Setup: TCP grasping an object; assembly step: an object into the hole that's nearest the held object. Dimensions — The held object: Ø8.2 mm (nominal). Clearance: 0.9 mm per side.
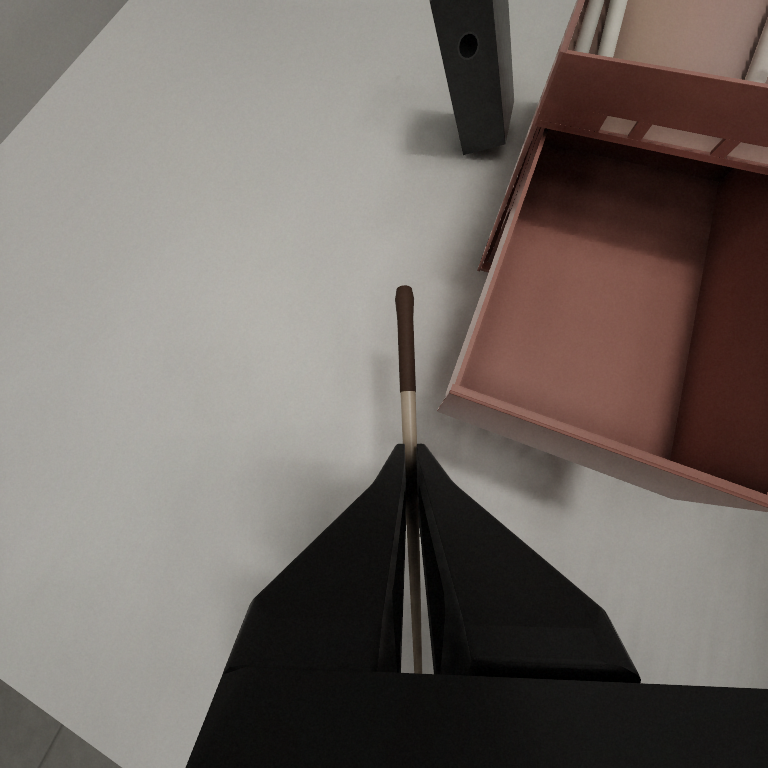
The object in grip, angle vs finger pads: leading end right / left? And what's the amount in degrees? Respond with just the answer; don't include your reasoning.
left, 1 degree

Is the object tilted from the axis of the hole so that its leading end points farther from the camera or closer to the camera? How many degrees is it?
closer, 1 degree

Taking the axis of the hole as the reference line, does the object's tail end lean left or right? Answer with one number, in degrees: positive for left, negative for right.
-15

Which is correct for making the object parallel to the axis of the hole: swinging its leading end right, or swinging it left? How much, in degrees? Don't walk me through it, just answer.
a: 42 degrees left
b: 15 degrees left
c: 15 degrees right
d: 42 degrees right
c

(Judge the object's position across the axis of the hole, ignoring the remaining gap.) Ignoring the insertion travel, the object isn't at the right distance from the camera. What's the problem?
It's too close to the camera.

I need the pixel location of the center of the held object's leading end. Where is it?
x=404, y=289

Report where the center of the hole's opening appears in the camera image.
x=468, y=46

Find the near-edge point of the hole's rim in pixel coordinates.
x=471, y=33

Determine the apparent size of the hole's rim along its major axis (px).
25 px

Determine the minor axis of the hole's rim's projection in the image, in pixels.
18 px

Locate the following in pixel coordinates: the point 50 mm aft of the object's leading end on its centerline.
x=408, y=403

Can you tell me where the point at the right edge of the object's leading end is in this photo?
x=412, y=289

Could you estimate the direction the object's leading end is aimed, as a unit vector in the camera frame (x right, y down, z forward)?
[-0.02, -0.98, 0.21]

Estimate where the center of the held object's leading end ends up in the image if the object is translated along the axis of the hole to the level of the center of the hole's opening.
x=469, y=42

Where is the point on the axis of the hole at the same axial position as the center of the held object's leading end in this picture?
x=404, y=291

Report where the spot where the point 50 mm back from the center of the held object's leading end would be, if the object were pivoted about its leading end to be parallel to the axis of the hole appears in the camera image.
x=375, y=399
